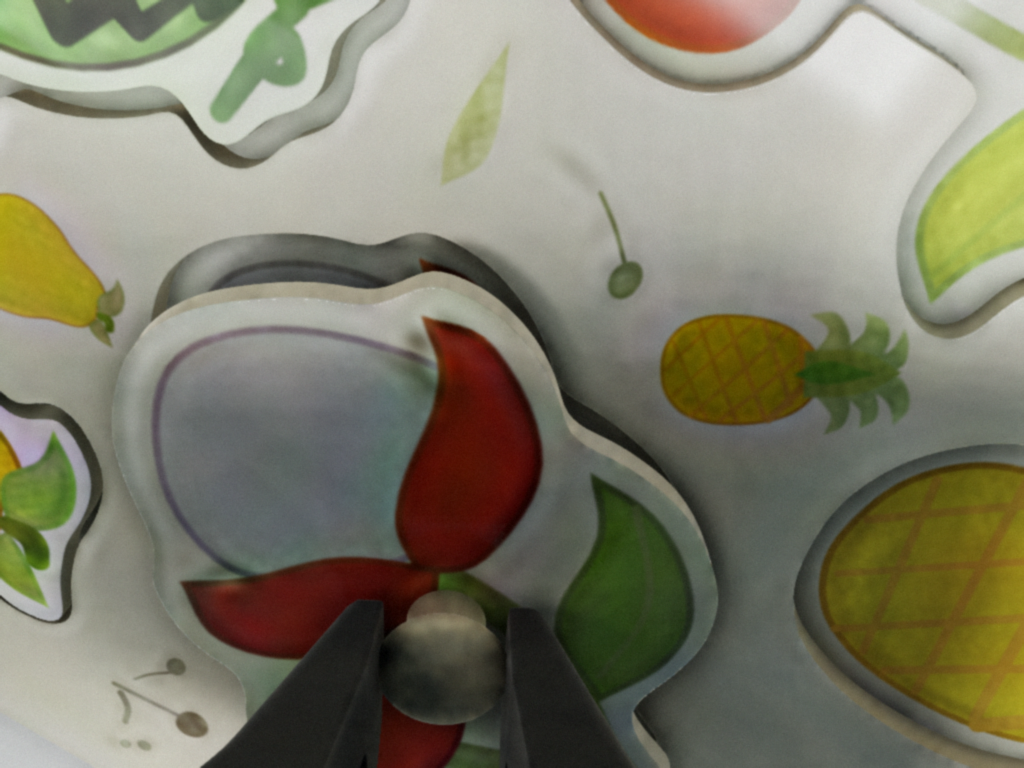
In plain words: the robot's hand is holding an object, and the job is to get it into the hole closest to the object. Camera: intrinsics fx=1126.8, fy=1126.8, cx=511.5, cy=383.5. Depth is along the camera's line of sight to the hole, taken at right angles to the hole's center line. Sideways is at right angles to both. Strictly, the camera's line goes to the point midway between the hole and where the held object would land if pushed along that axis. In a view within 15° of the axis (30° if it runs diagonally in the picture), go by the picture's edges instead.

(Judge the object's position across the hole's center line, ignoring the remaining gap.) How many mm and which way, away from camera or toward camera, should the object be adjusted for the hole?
1.3 mm away from the camera.
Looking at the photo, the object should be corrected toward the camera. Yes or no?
No
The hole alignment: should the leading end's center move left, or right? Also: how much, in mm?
3.0 mm left
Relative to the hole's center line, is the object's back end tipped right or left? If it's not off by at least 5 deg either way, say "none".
right
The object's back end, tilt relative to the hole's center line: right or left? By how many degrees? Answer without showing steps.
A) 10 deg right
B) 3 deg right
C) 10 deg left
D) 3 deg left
A
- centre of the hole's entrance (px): (426, 528)
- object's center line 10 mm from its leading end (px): (432, 634)
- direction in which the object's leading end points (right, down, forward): [0.00, -0.45, 0.89]
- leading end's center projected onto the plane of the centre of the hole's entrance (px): (455, 529)
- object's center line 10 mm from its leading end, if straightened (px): (414, 632)
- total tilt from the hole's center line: 10 deg
